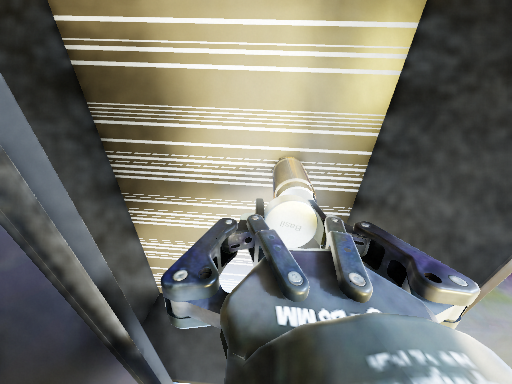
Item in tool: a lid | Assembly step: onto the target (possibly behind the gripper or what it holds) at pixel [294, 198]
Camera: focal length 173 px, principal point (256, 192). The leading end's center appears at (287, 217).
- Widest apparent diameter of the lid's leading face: 51 px
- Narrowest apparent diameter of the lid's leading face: 45 px
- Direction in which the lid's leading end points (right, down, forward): [0.00, -0.33, 0.95]
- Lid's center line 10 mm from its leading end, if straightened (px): (288, 225)
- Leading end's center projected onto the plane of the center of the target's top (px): (284, 197)
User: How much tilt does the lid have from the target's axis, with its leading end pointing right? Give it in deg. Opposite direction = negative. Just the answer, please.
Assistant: -6
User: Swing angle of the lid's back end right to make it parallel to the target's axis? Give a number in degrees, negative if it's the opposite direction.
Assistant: -6
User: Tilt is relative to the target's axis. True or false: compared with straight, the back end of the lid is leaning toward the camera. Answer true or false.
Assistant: true
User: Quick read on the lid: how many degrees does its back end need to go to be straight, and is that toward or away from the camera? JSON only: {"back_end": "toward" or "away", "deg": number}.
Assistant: {"back_end": "away", "deg": 8}
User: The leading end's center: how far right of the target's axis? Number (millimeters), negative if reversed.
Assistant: -10
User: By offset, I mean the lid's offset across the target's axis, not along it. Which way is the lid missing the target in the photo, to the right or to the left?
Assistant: It's missing it to the left.
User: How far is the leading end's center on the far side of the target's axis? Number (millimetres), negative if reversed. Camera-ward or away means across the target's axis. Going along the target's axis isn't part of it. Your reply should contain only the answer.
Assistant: -3
